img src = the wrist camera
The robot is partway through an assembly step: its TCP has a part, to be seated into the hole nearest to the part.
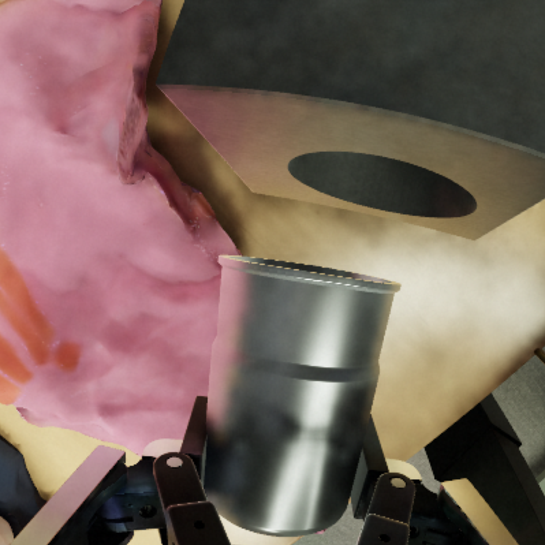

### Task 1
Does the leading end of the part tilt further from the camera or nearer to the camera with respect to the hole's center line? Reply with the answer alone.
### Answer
nearer
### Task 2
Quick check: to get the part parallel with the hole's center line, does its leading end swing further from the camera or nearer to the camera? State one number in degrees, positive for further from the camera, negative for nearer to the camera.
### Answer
7
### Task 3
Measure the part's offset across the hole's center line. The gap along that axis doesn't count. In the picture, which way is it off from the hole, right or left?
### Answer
left
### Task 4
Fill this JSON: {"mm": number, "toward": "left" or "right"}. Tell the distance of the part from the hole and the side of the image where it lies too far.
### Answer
{"mm": 17, "toward": "left"}
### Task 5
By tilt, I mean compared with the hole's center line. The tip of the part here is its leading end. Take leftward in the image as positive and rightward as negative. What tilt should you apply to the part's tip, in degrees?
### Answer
-3°
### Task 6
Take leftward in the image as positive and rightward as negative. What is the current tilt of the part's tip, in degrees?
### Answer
3°
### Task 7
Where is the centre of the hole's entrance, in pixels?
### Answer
[381, 188]
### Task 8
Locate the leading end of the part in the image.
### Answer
[310, 267]
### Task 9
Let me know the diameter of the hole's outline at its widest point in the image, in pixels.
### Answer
193 px
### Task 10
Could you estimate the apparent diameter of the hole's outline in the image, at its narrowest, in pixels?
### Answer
53 px
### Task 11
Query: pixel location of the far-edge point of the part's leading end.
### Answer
[314, 265]
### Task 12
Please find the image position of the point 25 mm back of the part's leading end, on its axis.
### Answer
[298, 344]
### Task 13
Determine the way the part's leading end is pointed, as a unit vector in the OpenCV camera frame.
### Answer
[0.15, -0.95, -0.29]
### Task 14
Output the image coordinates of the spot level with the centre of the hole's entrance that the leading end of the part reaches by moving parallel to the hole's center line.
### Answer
[330, 176]
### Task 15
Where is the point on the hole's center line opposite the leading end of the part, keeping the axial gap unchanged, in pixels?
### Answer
[362, 279]
